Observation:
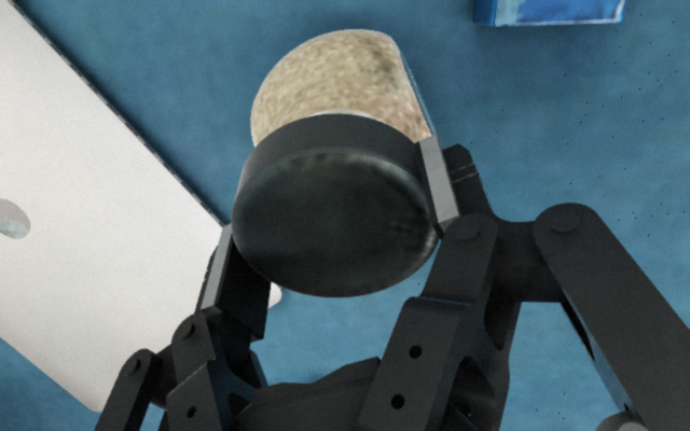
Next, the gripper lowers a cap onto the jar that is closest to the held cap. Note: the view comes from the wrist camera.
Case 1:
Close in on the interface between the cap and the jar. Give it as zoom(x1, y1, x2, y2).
zoom(120, 70, 460, 410)
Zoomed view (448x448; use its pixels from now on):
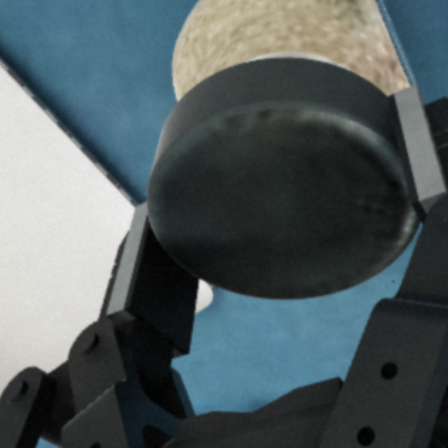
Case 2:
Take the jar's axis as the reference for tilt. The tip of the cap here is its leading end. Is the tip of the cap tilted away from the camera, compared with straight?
No
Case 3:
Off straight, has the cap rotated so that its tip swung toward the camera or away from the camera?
Toward the camera
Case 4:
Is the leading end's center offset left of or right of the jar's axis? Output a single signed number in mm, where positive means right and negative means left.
0
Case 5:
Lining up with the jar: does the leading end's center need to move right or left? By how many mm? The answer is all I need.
0 mm
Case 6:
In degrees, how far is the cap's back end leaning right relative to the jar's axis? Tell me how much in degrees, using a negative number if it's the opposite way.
12
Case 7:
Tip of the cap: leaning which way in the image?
Left
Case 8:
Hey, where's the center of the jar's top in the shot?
(292, 147)
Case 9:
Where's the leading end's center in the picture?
(285, 167)
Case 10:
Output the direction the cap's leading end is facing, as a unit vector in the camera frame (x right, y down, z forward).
[-0.01, -0.69, 0.72]
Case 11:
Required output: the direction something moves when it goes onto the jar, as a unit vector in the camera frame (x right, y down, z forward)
[0.12, -0.43, 0.90]
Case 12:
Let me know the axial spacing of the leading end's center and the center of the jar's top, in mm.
13 mm
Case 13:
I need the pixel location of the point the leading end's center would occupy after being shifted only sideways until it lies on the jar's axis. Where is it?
(286, 166)
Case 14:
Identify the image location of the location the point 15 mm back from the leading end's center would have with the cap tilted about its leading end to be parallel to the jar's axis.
(277, 192)
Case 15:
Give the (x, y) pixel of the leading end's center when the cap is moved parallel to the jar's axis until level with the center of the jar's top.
(292, 148)
